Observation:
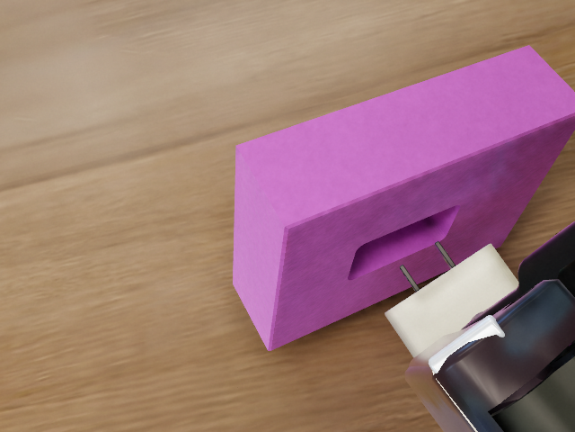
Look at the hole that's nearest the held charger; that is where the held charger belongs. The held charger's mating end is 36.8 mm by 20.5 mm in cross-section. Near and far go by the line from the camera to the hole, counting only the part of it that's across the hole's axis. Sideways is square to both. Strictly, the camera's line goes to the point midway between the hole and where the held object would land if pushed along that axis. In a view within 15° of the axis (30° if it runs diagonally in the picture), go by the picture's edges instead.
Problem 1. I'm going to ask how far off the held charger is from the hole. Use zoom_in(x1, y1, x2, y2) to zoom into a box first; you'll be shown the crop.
zoom_in(280, 170, 500, 390)
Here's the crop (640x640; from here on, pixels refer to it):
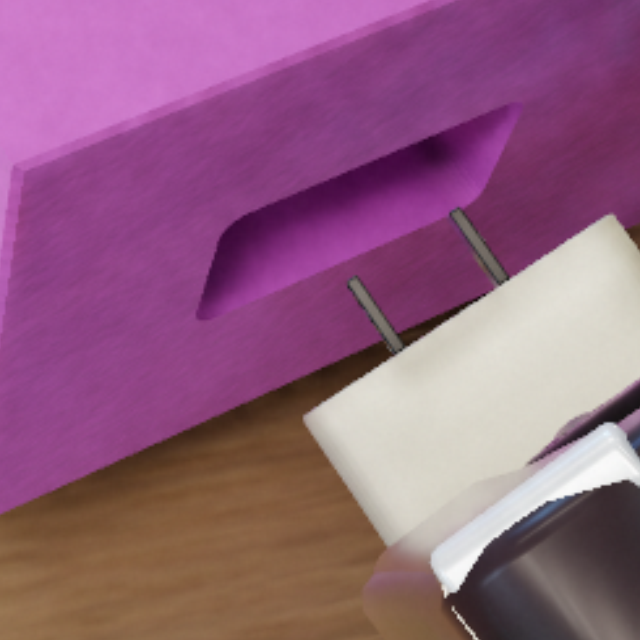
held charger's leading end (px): (401, 245)

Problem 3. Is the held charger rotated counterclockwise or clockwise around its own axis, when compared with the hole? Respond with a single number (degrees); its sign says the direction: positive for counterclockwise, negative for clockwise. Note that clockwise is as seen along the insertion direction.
26

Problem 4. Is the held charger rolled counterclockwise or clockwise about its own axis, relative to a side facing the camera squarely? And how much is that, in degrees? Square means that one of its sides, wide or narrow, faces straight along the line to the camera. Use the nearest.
clockwise, 3°

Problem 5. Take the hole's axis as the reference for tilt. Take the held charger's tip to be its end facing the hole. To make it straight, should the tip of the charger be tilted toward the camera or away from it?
The tip should be tilted 16° away from the camera.

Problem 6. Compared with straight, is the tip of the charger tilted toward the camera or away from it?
The tip is tilted 16° toward the camera.
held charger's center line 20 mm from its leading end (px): (514, 409)
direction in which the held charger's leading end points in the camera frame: [-0.54, -0.82, 0.21]
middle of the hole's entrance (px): (358, 212)
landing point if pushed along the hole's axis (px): (366, 195)
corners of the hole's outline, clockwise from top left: (223, 223), (531, 94), (476, 203), (191, 328)

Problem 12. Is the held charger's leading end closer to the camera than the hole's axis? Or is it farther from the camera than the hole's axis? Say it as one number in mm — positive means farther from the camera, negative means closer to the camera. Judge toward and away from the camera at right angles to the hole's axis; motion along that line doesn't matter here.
-3.1

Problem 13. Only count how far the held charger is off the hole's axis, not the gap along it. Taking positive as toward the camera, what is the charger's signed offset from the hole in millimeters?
+3.1 mm

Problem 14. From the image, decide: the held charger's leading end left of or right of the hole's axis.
right
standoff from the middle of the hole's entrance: 6.8 mm
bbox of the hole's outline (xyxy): [191, 94, 531, 328]
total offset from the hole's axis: 3.5 mm
